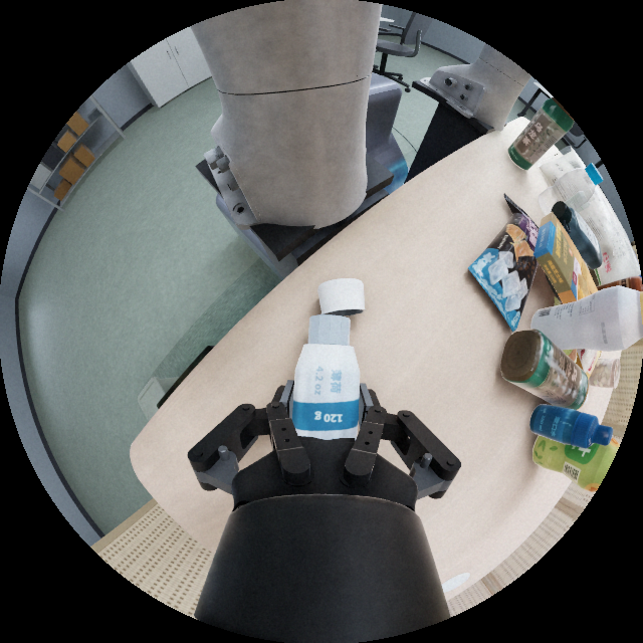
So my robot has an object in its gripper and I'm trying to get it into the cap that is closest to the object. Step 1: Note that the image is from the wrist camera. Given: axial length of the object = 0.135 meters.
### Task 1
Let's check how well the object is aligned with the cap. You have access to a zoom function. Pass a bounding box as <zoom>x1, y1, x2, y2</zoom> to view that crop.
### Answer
<zoom>200, 270, 420, 490</zoom>
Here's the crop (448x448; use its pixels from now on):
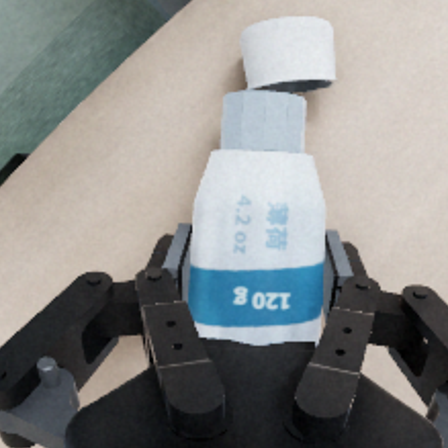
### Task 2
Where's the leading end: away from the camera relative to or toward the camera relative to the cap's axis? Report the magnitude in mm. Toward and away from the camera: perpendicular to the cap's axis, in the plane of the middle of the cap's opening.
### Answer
Unclear from this view: somewhere between 15.0 mm toward and 9.0 mm away. I'd look again from closer, or from another side.
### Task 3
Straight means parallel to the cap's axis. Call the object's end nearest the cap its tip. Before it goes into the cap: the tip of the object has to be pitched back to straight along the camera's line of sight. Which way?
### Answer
Toward the lens
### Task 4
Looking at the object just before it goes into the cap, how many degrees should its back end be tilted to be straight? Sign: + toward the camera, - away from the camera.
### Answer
-4°
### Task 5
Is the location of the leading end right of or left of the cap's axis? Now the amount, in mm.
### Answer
left, 11.5 mm
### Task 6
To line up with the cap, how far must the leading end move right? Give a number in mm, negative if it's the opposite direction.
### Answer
11.5
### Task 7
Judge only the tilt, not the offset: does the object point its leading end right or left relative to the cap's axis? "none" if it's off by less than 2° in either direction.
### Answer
right
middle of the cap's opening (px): (292, 87)
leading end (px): (264, 98)
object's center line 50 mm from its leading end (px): (258, 226)
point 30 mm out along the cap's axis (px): (299, 159)
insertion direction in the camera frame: [-0.09, -0.99, 0.12]
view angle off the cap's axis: 82°
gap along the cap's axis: 4.6 mm
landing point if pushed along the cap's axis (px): (263, 87)
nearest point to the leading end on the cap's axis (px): (293, 98)
